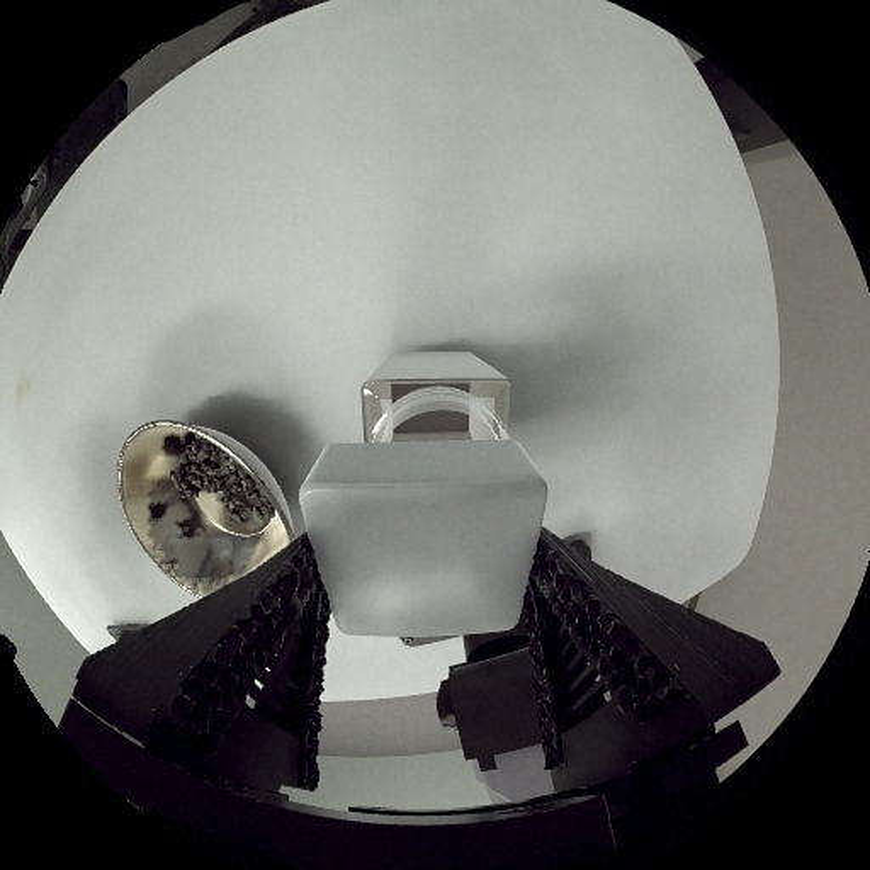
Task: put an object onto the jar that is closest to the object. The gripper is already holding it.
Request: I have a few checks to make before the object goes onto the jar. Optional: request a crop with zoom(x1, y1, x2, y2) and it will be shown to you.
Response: zoom(190, 270, 530, 610)
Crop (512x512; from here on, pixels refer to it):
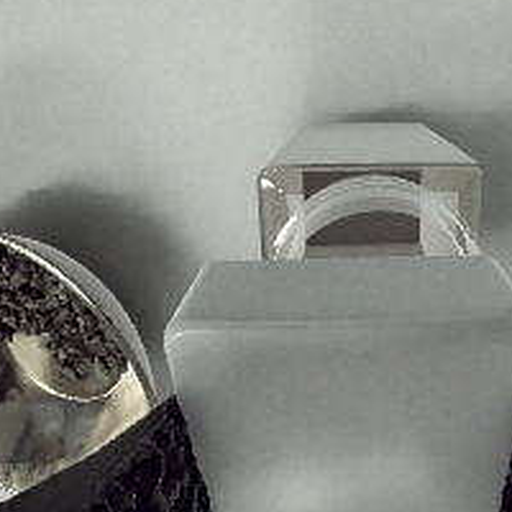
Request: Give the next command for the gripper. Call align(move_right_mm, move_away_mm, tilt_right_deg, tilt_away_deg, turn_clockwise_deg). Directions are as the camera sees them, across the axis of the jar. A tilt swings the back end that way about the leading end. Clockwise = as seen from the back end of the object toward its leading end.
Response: align(7.1, -11.6, 0, -2, 0)
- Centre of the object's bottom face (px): (352, 383)
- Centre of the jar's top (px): (378, 308)
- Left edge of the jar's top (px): (265, 316)
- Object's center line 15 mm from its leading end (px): (354, 430)
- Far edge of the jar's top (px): (384, 399)
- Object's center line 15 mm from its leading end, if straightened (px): (353, 428)
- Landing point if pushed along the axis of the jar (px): (351, 354)
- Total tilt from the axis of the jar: 2 degrees
